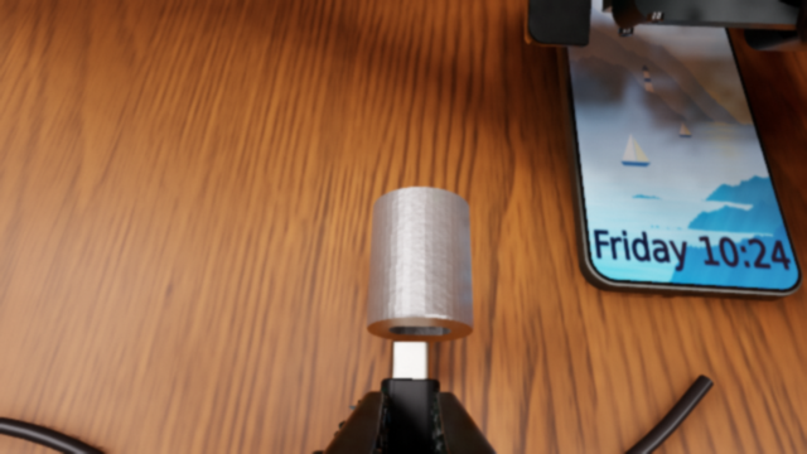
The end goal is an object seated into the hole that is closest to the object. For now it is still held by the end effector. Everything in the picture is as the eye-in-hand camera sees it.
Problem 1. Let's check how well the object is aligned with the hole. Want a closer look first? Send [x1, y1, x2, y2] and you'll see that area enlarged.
[310, 254, 510, 454]
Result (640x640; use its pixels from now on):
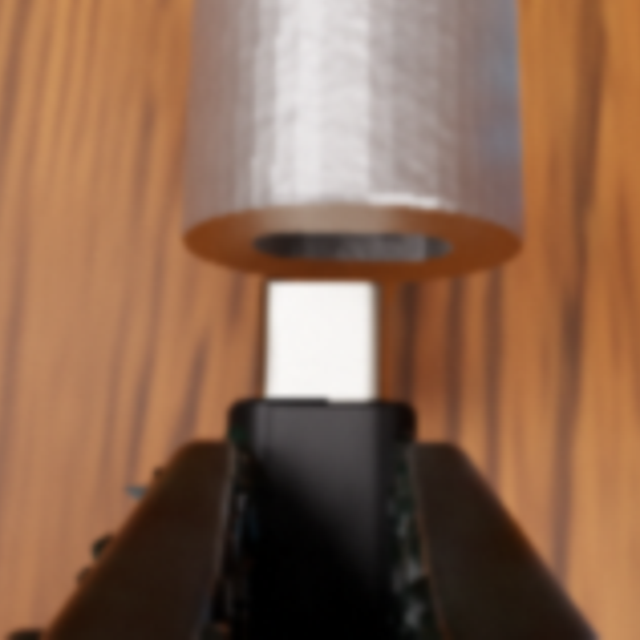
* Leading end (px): [323, 285]
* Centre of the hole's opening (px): [351, 246]
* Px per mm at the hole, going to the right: 15.7
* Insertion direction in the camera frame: [0.02, -0.90, 0.43]
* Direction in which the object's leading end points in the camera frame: [0.02, -0.92, 0.40]
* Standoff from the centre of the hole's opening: 1.8 mm
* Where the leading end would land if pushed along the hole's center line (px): [323, 258]
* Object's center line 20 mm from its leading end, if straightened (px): [317, 619]
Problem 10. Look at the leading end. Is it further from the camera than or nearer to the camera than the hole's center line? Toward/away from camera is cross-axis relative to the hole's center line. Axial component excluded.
Further
